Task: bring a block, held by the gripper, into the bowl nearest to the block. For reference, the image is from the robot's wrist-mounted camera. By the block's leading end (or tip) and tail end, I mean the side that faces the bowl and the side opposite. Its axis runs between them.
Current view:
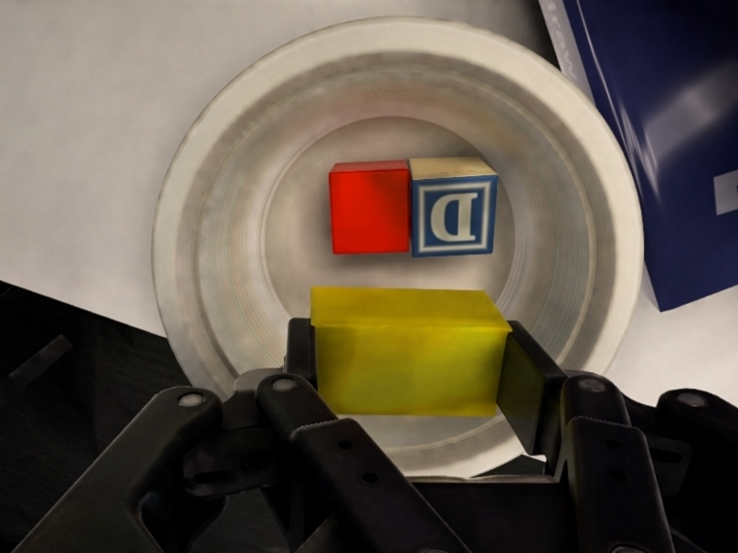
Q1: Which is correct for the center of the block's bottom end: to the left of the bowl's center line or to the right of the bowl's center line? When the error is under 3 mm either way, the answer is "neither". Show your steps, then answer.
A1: Leading end at [394, 329], bowl at [388, 292]
Gap along the axis ≈ 5.4 mm
Pushed straight in, it lands at [394, 323]
Its miss has a component of 4.6 px to the right
Scale that way ≈ 3.07 px/mm
Offset = 4.6 / 3.07 = 1.5 mm
Final answer: neither
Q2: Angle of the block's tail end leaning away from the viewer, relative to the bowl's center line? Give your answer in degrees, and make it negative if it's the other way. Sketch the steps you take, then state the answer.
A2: If it were straight, the block would be seen about 22° from end-on
It's seen about 26° from end-on
Its tail end leans 26 - 22 = 4° away from the viewer, so its leading end points toward the viewer
Final answer: 4
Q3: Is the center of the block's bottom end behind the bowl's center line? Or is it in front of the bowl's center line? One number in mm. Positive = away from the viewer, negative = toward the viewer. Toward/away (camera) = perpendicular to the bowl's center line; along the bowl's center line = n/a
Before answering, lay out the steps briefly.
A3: Leading end at [394, 329], bowl at [388, 292]
Gap along the axis ≈ 5.4 mm
Pushed straight in, it lands at [394, 323]
Its miss has a component of 30.8 px away from the viewer
Scale that way ≈ 2.87 px/mm
Offset = 30.8 / 2.87 = 10.7 mm
Final answer: 10.7
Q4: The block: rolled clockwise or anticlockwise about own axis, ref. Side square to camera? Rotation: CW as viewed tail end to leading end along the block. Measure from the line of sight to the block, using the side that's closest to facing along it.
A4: clockwise
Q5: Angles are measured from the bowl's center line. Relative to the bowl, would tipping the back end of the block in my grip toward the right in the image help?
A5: No
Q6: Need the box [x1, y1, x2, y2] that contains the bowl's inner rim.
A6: [176, 53, 611, 470]
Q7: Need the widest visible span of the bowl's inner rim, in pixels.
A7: 438
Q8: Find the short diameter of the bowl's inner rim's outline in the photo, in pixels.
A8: 415
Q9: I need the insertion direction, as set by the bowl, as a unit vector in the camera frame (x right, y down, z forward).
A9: [0.07, -0.41, 0.91]
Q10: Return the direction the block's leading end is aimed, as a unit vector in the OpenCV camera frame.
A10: [-0.03, -0.46, 0.89]
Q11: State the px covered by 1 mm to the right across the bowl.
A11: 3.1
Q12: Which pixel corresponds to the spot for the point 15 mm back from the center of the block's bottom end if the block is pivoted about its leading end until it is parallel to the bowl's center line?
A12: [395, 348]
